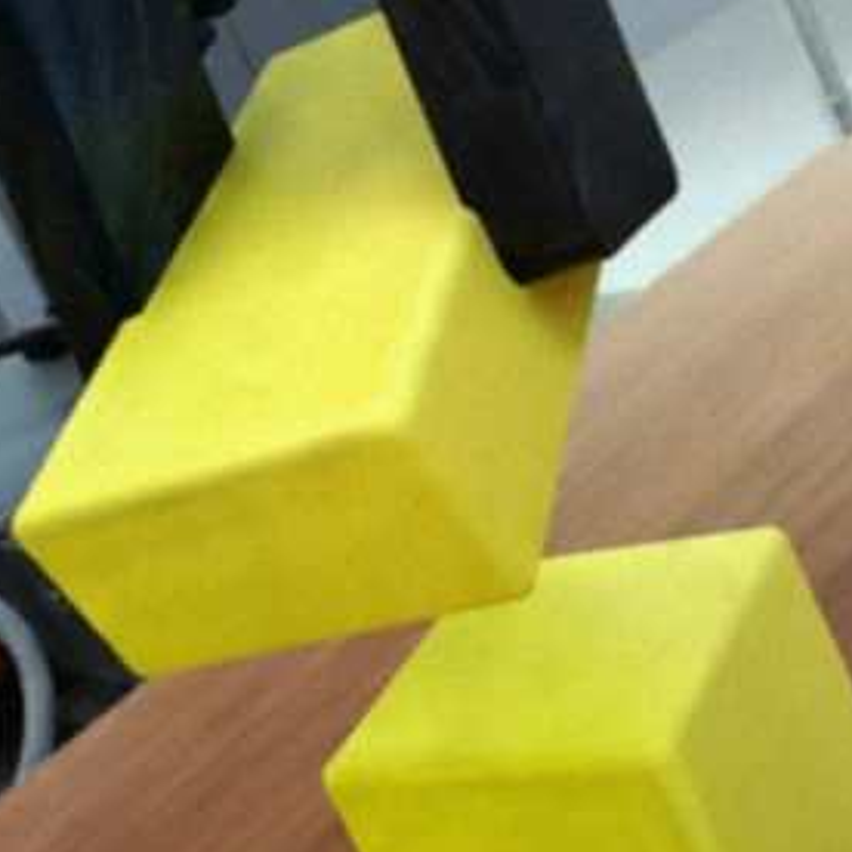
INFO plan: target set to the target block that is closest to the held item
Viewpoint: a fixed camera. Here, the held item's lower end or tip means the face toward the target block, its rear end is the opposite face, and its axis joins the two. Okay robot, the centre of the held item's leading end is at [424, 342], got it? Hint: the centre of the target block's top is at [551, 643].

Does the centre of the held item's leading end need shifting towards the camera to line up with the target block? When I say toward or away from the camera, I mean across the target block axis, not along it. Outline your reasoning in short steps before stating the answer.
Lower end at [424, 342], target block at [551, 643]
Gap along the axis ≈ 24.0 mm
Pushed straight on, it lands at [556, 621]
Its miss has a component of 18.6 px away from the camera
Scale that way ≈ 5.96 px/mm
Offset = 18.6 / 5.96 = 3.1 mm
Answer: yes

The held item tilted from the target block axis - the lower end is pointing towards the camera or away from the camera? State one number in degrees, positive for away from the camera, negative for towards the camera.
+13

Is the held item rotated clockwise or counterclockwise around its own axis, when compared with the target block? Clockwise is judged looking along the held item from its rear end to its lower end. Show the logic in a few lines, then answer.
Across its lower end, its midline runs from [264, 392] to [604, 287]
Matched to the target block, that would run from [273, 373] to [598, 307]
So it's rolled about 9° counterclockwise
Answer: counterclockwise

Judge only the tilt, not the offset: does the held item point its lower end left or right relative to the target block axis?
right

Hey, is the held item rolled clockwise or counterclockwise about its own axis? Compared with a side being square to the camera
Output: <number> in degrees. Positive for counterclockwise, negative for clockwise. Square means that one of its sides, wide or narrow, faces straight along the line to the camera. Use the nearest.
-30

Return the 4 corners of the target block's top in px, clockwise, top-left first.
[474, 560], [792, 513], [658, 758], [304, 777]

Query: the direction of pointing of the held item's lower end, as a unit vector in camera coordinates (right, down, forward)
[0.52, 0.77, 0.37]
